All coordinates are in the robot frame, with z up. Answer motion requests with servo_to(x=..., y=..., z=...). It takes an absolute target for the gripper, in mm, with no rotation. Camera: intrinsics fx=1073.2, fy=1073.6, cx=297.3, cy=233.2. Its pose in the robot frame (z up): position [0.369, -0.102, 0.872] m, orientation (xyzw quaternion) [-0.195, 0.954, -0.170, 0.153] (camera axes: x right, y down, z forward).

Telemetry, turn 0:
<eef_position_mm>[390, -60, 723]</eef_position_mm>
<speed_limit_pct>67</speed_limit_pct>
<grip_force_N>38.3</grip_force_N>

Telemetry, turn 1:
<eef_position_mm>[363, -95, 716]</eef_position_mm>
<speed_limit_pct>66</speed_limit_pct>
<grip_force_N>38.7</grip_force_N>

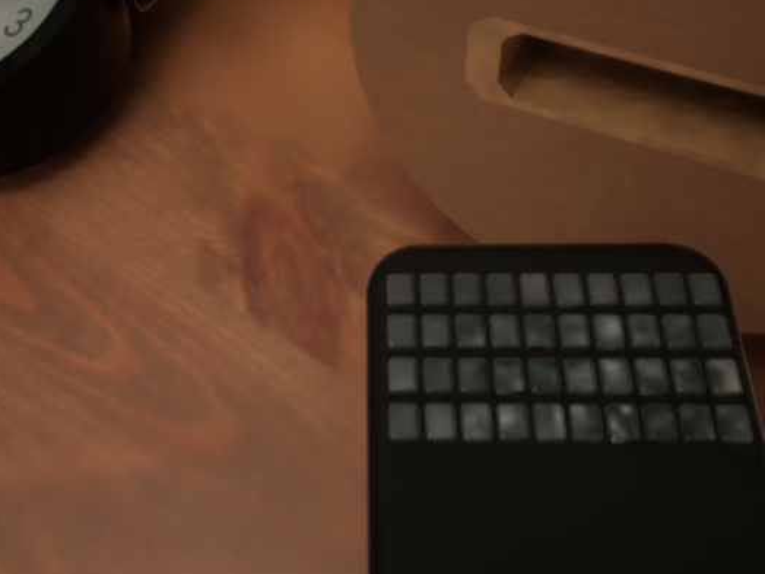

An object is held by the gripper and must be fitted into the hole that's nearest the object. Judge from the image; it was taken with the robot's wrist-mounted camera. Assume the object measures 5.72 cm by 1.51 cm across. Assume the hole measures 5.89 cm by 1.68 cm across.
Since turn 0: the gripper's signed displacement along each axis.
[-27, -35, -7]
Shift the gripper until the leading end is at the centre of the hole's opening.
servo_to(x=357, y=-136, z=702)
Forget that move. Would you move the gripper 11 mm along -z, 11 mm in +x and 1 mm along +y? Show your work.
Now at [363, -95, 716]
Move by [11, 1, -11]
x: 363 + 11 = 374
y: -95 + 1 = -94
z: 716 - 11 = 705
=> servo_to(x=374, y=-94, z=705)
